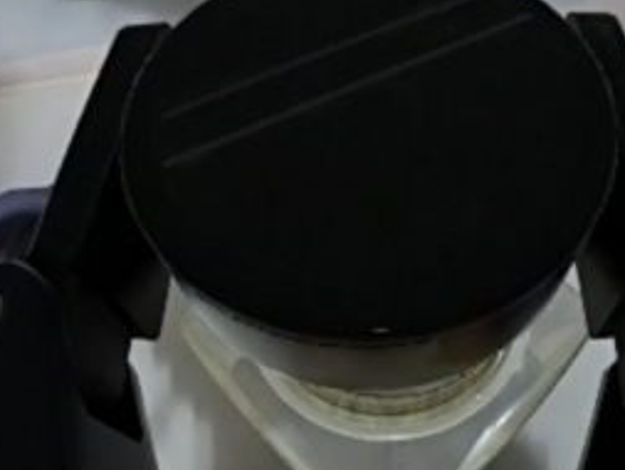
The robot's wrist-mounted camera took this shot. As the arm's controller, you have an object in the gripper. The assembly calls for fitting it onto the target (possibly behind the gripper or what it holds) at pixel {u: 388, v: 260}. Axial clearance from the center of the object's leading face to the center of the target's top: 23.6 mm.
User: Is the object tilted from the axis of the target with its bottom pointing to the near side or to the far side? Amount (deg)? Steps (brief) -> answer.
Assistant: If it were straight, the object would be seen about 31° from end-on
It's seen about 34° from end-on
Its rear end leans 34 - 31 = 3° to the far side, so its bottom points to the near side
Final answer: near side, 3°
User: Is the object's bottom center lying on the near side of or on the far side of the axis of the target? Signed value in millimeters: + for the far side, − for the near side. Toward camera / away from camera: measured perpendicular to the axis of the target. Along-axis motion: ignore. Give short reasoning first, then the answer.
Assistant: Bottom at x=370, y=187, target at x=388, y=260
Gap along the axis ≈ 23.6 mm
Pushed straight on, it lands at x=374, y=260
Its miss has a component of 0.3 px to the far side
Scale that way ≈ 5.48 px/mm
Offset = 0.3 / 5.48 = 0.1 mm
Final answer: 0.1
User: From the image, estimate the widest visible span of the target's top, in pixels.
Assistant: 290 px
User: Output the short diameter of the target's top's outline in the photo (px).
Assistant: 263 px
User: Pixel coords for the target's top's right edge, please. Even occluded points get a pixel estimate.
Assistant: x=532, y=253
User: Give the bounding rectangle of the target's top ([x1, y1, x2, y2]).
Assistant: [244, 140, 533, 406]
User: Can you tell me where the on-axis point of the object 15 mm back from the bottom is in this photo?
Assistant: x=367, y=111
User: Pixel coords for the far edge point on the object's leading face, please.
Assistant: x=367, y=46
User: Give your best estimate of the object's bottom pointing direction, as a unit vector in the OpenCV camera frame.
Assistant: [0.10, 0.64, 0.76]
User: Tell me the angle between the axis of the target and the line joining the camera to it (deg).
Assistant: 24°
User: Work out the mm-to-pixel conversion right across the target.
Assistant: 6.0
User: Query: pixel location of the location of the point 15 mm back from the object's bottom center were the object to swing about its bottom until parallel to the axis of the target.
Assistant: x=366, y=116
